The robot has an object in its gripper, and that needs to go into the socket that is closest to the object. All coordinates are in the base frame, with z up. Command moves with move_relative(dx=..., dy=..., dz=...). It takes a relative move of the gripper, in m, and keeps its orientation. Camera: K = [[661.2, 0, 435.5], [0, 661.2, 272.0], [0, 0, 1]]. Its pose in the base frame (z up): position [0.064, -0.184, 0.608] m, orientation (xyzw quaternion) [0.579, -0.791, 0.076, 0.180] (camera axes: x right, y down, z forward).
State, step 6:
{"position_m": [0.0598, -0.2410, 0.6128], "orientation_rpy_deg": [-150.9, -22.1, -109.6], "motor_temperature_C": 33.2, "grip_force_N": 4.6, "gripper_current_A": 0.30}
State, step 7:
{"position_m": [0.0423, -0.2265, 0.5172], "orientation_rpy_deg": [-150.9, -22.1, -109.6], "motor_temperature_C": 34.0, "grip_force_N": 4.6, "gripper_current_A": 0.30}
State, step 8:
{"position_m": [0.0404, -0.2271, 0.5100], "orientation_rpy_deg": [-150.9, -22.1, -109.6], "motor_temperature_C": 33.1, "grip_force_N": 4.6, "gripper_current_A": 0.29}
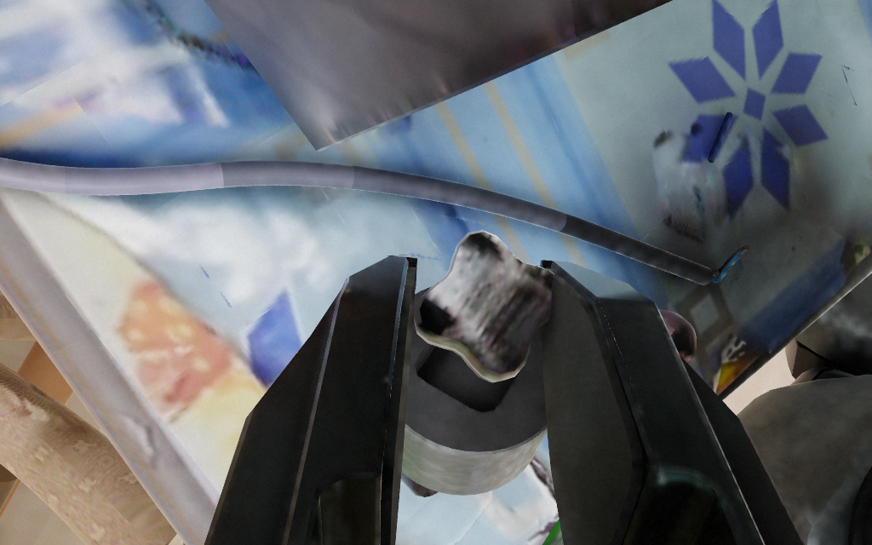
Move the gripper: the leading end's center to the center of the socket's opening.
move_relative(dx=-0.0157, dy=-0.0049, dz=-0.0240)
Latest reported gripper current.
0.29 A
